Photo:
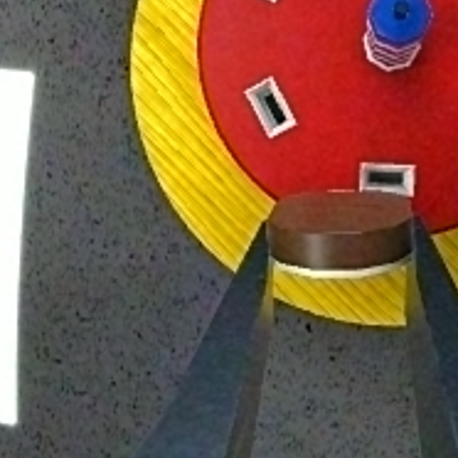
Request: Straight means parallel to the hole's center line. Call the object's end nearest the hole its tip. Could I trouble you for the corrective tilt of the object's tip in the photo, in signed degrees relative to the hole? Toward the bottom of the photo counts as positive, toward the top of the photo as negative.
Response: +8°

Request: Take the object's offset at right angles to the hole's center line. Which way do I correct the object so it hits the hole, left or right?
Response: right

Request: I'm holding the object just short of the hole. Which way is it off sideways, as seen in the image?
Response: Left.

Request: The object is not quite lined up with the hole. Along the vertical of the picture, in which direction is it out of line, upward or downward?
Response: Downward

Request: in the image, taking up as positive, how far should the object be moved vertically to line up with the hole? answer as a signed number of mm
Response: +1.6 mm
